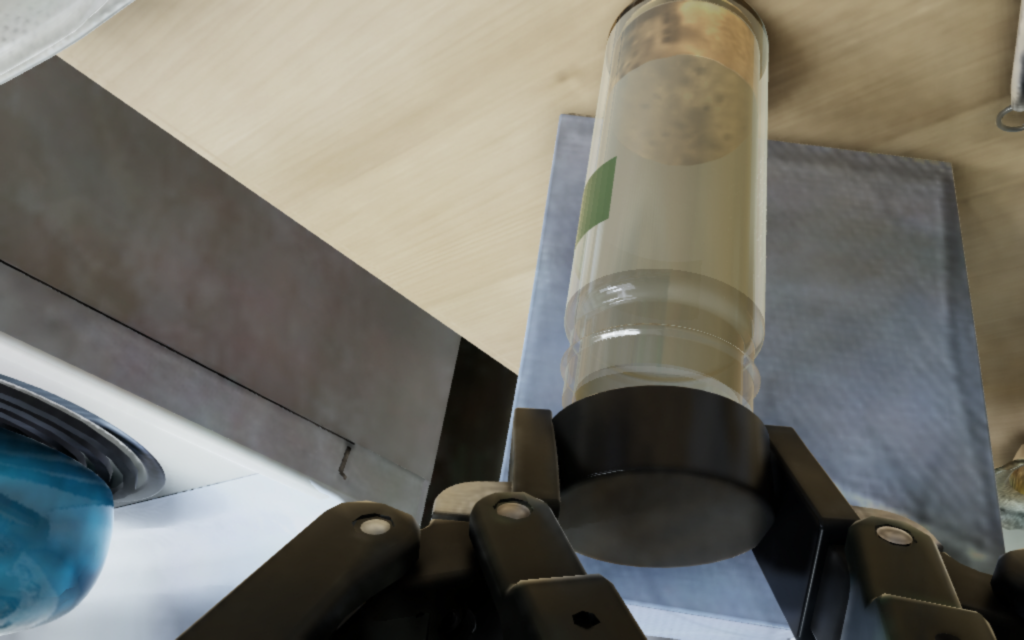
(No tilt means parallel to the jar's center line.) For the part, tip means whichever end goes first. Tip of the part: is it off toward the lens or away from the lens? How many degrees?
Away from the lens, 5°
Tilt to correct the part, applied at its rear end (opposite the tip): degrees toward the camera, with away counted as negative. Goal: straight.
-5°
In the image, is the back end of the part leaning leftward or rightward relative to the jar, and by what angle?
Rightward, 5°
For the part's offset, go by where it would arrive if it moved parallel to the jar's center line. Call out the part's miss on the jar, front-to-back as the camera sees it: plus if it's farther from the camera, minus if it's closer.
-2.0 mm
